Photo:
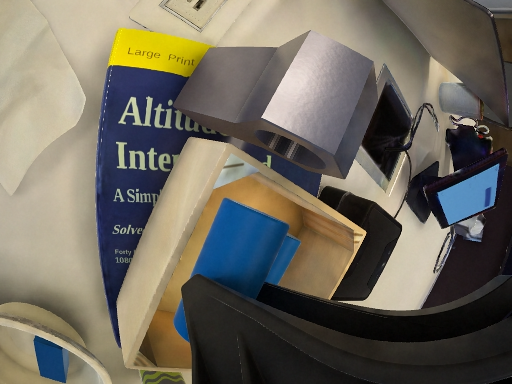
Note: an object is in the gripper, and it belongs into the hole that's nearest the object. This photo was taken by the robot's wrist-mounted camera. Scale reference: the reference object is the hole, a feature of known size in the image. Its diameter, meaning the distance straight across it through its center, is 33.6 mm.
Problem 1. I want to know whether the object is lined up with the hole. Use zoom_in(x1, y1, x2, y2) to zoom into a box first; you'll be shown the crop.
zoom_in(180, 80, 460, 360)
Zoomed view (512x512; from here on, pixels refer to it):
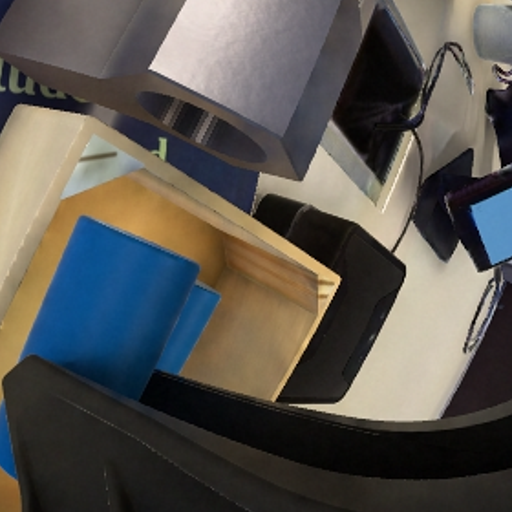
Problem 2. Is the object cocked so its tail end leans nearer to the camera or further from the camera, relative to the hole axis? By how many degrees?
Nearer, 2°
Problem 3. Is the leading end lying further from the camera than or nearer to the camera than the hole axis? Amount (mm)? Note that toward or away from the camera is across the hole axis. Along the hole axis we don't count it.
Nearer, 2.3 mm
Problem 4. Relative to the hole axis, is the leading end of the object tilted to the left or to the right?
Left
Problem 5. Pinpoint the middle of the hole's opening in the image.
[200, 129]
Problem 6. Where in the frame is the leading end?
[141, 238]
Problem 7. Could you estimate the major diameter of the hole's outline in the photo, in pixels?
146 px
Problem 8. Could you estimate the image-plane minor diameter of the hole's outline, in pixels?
32 px
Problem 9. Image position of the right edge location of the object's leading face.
[203, 265]
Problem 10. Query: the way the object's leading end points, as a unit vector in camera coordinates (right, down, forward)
[0.39, -0.92, 0.04]
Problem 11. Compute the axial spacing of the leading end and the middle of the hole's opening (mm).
28.3 mm
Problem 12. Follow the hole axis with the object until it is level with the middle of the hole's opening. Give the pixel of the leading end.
[199, 125]
